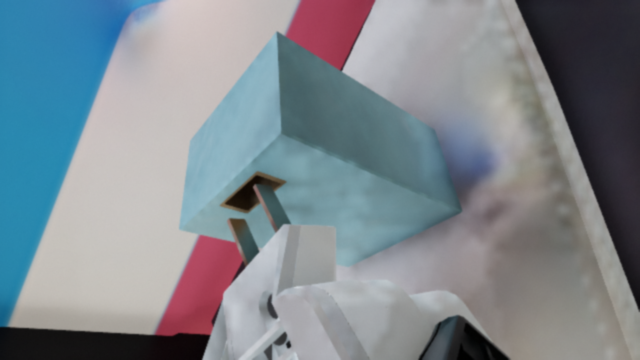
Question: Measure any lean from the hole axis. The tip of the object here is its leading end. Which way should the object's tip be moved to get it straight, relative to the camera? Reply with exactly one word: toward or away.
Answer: toward
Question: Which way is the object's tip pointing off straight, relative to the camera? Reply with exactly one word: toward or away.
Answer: away
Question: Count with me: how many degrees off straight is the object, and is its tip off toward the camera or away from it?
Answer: 6 degrees, away from the camera.
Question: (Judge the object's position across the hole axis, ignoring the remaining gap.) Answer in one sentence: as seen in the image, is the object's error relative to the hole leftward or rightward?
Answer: Its error is leftward.
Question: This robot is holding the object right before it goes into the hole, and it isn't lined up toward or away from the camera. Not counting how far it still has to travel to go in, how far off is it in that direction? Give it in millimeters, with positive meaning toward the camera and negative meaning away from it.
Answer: +2.3 mm
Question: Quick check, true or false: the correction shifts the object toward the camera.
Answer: False
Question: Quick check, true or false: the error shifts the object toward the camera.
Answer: True
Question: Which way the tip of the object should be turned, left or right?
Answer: It should be turned to the right.
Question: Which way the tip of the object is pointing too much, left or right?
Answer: It points too much to the left.
